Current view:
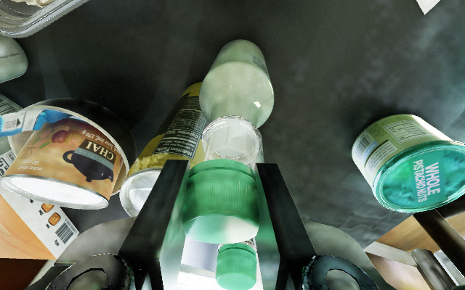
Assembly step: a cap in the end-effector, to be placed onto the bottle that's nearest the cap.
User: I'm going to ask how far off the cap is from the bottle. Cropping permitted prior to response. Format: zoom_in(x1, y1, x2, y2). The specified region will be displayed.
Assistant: zoom_in(160, 100, 320, 260)
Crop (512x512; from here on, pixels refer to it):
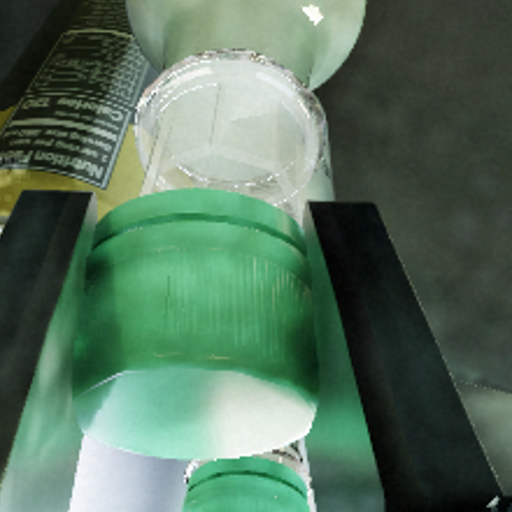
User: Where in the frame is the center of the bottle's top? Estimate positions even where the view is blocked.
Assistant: [219, 215]
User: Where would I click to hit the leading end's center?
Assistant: [199, 256]
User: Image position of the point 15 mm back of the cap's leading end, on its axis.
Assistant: [194, 386]
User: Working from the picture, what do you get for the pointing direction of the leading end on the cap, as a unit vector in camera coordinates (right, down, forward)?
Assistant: [0.00, -0.73, 0.68]
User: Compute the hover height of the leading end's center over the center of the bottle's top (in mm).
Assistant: 6.9 mm
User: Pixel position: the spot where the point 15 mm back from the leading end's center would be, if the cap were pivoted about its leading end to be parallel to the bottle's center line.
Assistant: [183, 366]
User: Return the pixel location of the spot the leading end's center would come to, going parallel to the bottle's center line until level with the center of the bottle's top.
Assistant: [205, 217]
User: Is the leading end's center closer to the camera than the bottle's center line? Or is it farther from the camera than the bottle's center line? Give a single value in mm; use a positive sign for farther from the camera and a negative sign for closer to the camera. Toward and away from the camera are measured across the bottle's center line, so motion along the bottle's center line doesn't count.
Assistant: 0.6
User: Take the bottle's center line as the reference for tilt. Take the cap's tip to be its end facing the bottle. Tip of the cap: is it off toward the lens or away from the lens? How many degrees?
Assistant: Toward the lens, 13°
